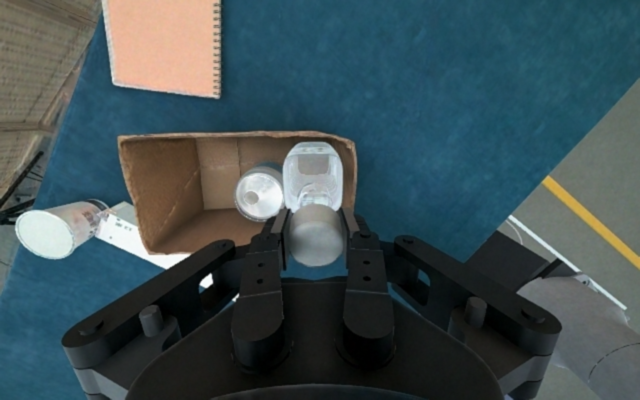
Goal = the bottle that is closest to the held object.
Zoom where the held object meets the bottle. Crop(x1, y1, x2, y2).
crop(260, 150, 380, 270)
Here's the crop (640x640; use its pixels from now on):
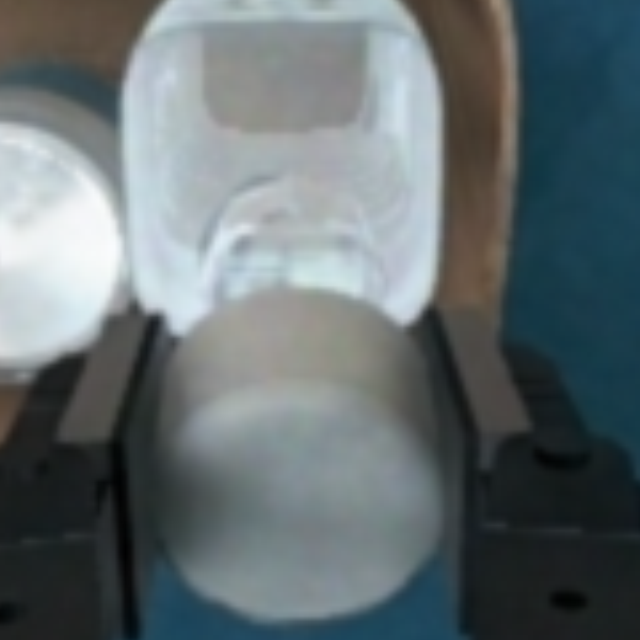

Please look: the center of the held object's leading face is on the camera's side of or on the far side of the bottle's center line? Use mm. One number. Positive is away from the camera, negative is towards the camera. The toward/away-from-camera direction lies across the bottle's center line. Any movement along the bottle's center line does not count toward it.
2.4

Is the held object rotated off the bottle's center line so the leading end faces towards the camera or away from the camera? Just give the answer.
Towards

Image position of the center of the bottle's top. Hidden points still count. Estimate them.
(294, 295)

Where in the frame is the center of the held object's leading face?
(297, 405)

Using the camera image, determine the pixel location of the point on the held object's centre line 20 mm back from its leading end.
(297, 512)

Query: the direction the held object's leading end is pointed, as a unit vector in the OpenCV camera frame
[-0.01, -0.46, 0.89]

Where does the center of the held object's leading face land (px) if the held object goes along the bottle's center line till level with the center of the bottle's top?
(295, 311)

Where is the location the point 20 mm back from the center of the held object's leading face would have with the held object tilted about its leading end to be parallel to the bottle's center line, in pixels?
(298, 485)

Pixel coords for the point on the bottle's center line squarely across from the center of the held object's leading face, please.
(296, 386)
